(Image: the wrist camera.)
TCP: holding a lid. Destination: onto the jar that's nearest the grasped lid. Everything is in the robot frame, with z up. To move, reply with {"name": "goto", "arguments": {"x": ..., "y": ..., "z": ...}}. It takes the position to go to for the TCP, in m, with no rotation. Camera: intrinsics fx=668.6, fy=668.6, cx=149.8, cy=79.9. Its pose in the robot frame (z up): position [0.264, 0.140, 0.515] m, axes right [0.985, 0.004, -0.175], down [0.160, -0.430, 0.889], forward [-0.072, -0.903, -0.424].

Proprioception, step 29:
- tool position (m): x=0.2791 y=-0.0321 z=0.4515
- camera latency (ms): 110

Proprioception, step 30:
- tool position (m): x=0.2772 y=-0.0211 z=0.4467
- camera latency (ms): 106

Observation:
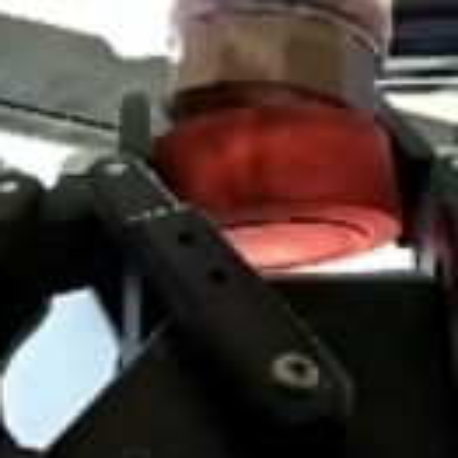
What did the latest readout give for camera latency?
106 ms

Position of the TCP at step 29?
x=0.2791 y=-0.0321 z=0.4515
